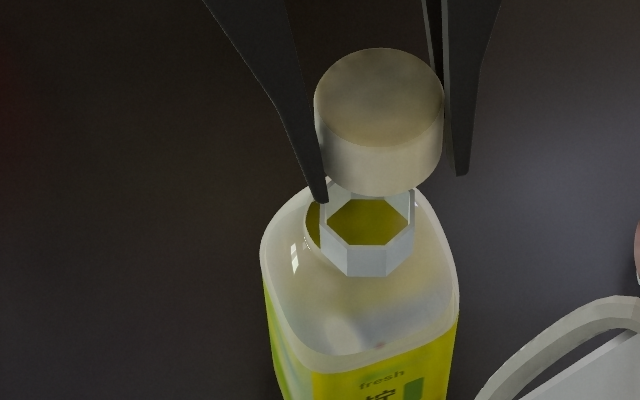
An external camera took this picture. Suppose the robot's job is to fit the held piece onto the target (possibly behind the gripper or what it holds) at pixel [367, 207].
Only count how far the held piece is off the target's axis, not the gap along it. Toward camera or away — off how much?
6 mm away from the camera.

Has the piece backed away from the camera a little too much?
Yes

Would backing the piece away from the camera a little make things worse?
Yes

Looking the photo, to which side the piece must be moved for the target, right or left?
Left

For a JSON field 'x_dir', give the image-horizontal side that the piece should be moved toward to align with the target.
left

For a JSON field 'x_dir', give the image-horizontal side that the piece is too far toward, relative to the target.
right

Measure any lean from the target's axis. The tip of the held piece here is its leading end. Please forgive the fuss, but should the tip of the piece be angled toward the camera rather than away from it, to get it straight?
No
